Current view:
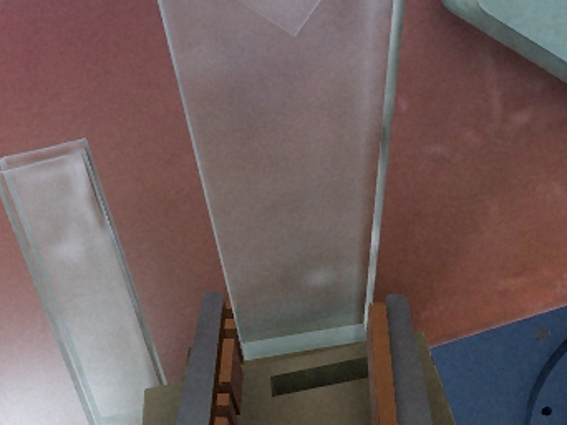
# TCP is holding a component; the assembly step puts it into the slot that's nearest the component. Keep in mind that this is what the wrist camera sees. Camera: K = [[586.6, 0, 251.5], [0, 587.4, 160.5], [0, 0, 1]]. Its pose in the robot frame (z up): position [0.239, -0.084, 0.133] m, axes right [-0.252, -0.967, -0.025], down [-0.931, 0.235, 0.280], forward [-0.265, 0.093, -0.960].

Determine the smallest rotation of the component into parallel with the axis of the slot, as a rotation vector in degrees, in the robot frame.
[-3, 6, 7]
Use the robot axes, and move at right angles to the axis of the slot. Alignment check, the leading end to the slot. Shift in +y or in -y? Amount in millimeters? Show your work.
Move right ≈ 2.7 mm, along [0.05, -0.99, -0.11]
Move away from the camera ≈ -0.4 mm, along [0.43, 0.12, -0.90]
y: 2.7 × -0.99 + -0.4 × 0.12 = -2.7 mm
Answer: -y, 2.7 mm
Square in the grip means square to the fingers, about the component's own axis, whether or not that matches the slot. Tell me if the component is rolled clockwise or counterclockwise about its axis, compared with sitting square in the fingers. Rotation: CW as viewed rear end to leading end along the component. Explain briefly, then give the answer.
Across its leading end, its midline runs from (243, 351) to (366, 331)
Square in the fingers, that would run from (243, 340) to (368, 342)
So it's rolled about 11° counterclockwise
Answer: Counterclockwise
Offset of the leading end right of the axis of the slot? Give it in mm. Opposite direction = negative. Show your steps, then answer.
Leading end at (304, 341), slot at (329, 374)
Gap along the axis ≈ 15.2 mm
Pushed straight in, it lands at (317, 377)
Its miss has a component of 12.1 px left
Scale that way ≈ 4.48 px/mm
Offset = 12.1 / 4.48 = 2.7 mm
Answer: -2.7
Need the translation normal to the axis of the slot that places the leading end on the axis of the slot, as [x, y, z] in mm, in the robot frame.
[0.0, -2.7, 0.0]
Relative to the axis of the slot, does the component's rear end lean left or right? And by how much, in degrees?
Right, 7 degrees
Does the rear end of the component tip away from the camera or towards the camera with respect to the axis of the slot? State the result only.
Towards
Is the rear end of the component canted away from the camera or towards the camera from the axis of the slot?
Towards
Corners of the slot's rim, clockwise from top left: (269, 376), (385, 352), (391, 372), (271, 397)
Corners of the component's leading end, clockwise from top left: (242, 343), (363, 323), (368, 340), (244, 360)
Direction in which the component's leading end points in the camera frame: [0.10, 0.68, 0.73]
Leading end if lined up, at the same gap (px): (317, 339)
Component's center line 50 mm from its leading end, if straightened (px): (245, 169)
